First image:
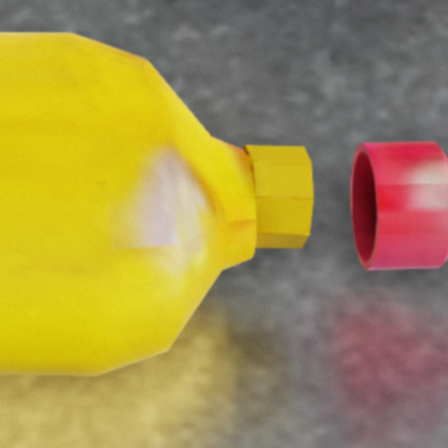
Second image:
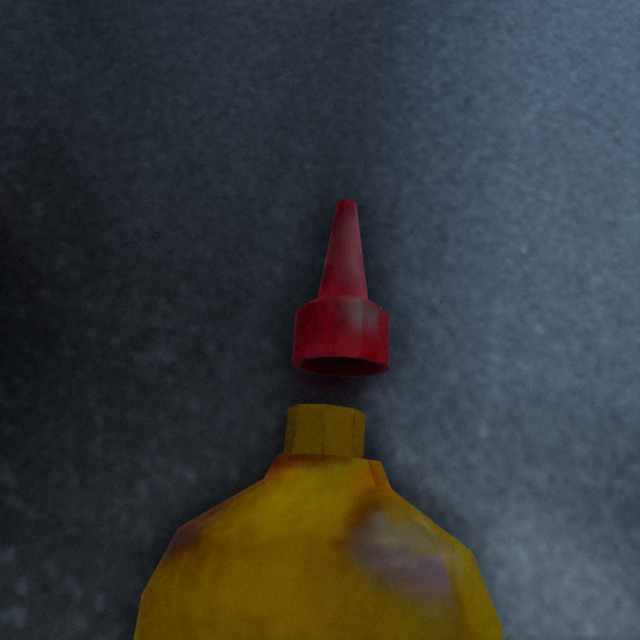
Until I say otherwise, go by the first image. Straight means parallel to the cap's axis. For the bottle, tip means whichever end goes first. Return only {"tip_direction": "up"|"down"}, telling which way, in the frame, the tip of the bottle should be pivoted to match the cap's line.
{"tip_direction": "up"}
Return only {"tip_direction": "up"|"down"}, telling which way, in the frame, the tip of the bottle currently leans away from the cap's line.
{"tip_direction": "down"}
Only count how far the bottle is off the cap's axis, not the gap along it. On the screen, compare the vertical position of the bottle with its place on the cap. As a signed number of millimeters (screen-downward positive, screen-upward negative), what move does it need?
+2 mm
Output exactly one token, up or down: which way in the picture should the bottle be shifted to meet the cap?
down
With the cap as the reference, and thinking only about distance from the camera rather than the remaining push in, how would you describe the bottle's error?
Further from the camera than the target
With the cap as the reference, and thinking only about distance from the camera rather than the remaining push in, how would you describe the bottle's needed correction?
Closer to the camera
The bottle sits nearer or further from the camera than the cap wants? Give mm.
Further, 2 mm.
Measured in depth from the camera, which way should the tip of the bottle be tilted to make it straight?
Toward the camera
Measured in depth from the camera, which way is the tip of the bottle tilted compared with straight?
Away from the camera
